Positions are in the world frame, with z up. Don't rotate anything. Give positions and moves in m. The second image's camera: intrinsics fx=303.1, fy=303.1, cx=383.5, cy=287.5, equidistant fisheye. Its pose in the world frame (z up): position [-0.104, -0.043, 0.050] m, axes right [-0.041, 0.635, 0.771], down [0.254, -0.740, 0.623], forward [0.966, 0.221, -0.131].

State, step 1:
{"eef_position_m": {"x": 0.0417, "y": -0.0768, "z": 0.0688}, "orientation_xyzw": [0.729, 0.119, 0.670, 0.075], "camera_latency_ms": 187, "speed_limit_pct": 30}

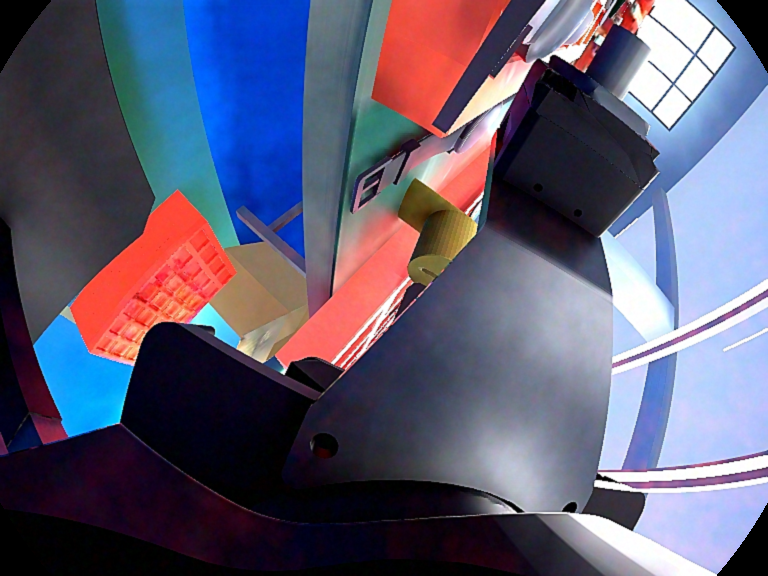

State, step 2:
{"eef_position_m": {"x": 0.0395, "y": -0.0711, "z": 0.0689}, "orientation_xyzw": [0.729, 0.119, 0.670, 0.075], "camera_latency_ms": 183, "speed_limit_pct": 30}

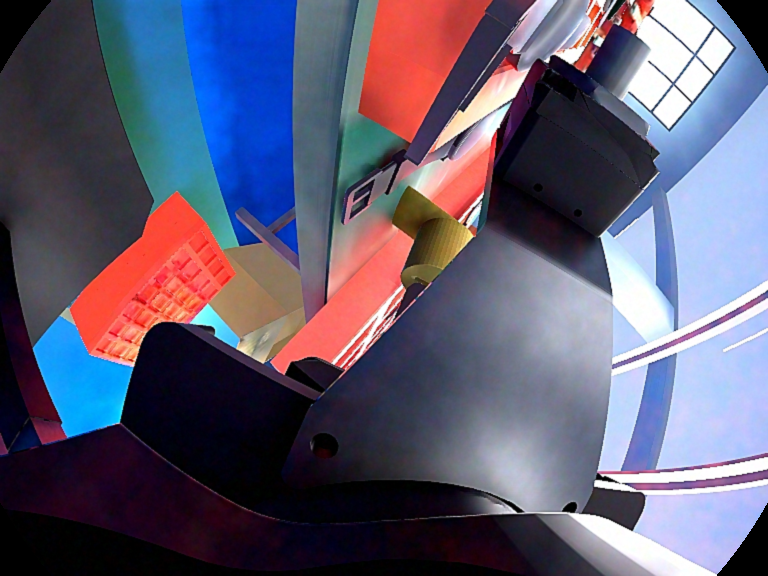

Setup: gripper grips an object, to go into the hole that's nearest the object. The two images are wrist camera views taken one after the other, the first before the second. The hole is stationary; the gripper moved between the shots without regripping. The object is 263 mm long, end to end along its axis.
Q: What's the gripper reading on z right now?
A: 0.0689 m
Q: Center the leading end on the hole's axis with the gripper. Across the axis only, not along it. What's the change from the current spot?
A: {"x": 0.0021, "y": 0.0002, "z": 0.0025}
